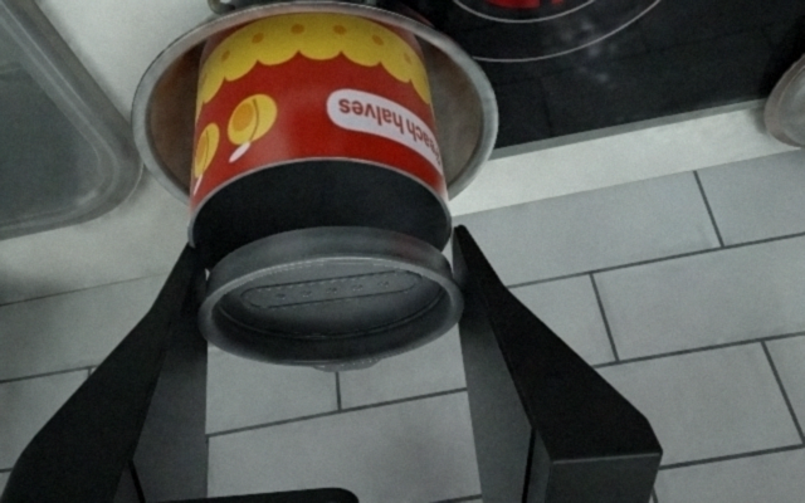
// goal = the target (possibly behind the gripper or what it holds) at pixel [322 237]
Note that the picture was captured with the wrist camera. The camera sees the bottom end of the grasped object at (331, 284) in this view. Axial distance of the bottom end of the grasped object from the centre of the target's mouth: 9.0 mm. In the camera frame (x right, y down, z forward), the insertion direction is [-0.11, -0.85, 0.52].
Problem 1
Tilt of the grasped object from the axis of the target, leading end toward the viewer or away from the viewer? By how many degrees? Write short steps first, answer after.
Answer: If it were straight, the grasped object would be seen about 61° from end-on
It's seen about 64° from end-on
Its tail end leans 64 - 61 = 3° away from the viewer, so its leading end points toward the viewer
Answer: 3° toward
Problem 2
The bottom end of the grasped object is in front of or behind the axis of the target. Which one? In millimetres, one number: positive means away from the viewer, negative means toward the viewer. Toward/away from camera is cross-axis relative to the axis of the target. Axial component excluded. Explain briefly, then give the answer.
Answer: Leading end at (331, 284), target at (322, 237)
Gap along the axis ≈ 9.0 mm
Pushed straight in, it lands at (329, 254)
Its miss has a component of 17.6 px away from the viewer
Scale that way ≈ 2.11 px/mm
Offset = 17.6 / 2.11 = 8.3 mm
Answer: 8.3
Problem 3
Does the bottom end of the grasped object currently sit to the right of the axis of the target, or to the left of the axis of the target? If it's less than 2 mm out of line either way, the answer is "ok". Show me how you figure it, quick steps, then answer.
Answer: Leading end at (331, 284), target at (322, 237)
Gap along the axis ≈ 9.0 mm
Pushed straight in, it lands at (329, 254)
Its miss has a component of 5.2 px to the right
Scale that way ≈ 3.96 px/mm
Offset = 5.2 / 3.96 = 1.3 mm
Answer: ok
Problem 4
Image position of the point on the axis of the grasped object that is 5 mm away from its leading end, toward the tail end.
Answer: (332, 302)
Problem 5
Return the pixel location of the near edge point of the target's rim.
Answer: (317, 157)
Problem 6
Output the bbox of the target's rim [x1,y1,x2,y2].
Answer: [193, 158, 446, 297]
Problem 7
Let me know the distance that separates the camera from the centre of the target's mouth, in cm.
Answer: 18.9 cm
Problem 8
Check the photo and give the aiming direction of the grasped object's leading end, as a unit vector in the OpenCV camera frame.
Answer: [-0.10, -0.88, 0.47]
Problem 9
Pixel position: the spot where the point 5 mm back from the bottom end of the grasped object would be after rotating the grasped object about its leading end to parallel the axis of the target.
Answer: (332, 302)
